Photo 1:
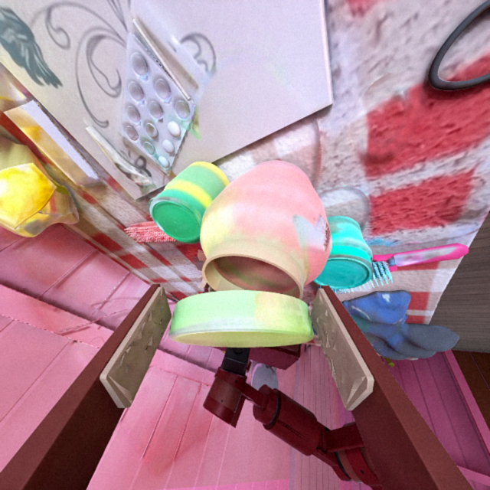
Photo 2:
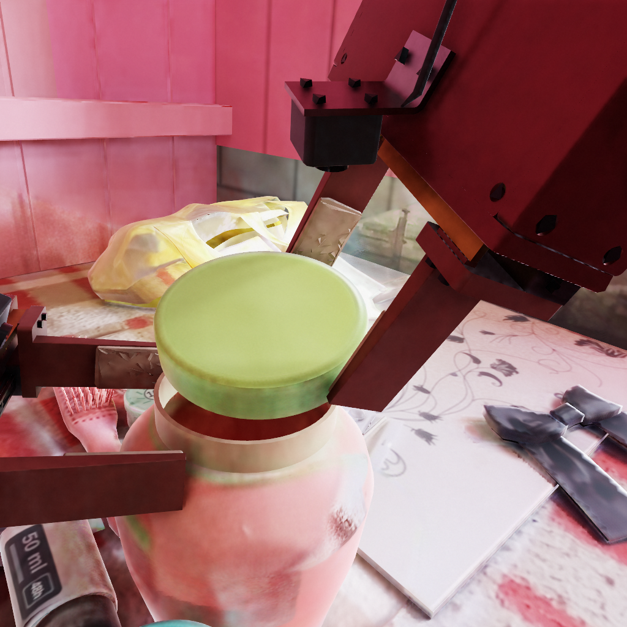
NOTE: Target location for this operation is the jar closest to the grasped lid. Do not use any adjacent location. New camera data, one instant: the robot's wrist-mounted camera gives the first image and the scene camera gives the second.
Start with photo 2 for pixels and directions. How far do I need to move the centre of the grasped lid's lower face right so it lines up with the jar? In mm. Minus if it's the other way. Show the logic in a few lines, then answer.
Leading end at (263, 337), jar at (248, 385)
Gap along the axis ≈ 22.7 mm
Pushed straight on, it lands at (261, 384)
Its miss has a component of 13.1 px right
Scale that way ≈ 2.33 px/mm
Offset = 13.1 / 2.33 = 5.6 mm
=> -5.6
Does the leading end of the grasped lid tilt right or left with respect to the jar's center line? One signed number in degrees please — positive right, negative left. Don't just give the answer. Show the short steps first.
Leading end at (263, 337)
10 mm back along its center line: (262, 319)
If it were straight, that would be at (264, 315)
The difference has a component of 1.4 px left
At about 2.48 px/mm, that's 1.4 / 2.48 = 0.6 mm
Its tail end leans asin(0.6 / 10) = 3° that way, so its leading end points right
=> 3
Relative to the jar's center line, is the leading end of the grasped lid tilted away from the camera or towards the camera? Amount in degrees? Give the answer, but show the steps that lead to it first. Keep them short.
If it were straight, the grasped lid would be seen about 63° from end-on
It's seen about 47° from end-on
Its tail end leans 63 - 47 = 16° towards the camera, so its leading end points away from the camera
=> Away, 16°
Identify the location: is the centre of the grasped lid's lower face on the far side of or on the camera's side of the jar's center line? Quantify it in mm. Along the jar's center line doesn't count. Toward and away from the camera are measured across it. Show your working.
Photo 2: leading end at (263, 337), jar at (248, 385)
Photo 1: leading end at (241, 313), jar at (249, 287)
Let g be the gap along the axis, d the offset away from photo 2's camera, and s the offset to the right in photo 2
s ≈ 5.6 mm
In photo 2 it looks 19.6 mm out along the axis: 0.84 g + 0.54 d - 0.01 s = 19.6
In photo 1 it looks -0.4 mm across the axis (right is positive): -1.0 d + 0.09 s = -0.4
Solving: g = 22.8 mm, d = 0.9 mm
=> Far side, 0.9 mm
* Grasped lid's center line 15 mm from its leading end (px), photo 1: (241, 339)
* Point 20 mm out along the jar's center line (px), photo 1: (242, 312)
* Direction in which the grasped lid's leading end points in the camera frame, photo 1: [0.00, -0.81, 0.58]
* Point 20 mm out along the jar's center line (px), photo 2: (249, 344)
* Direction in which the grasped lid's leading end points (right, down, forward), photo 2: [-0.04, 0.76, 0.65]
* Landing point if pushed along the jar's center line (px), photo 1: (250, 283)
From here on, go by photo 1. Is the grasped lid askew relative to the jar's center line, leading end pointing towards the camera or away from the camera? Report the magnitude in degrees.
Towards, 5°
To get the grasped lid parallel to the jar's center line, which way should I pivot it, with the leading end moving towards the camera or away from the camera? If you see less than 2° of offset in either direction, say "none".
Away
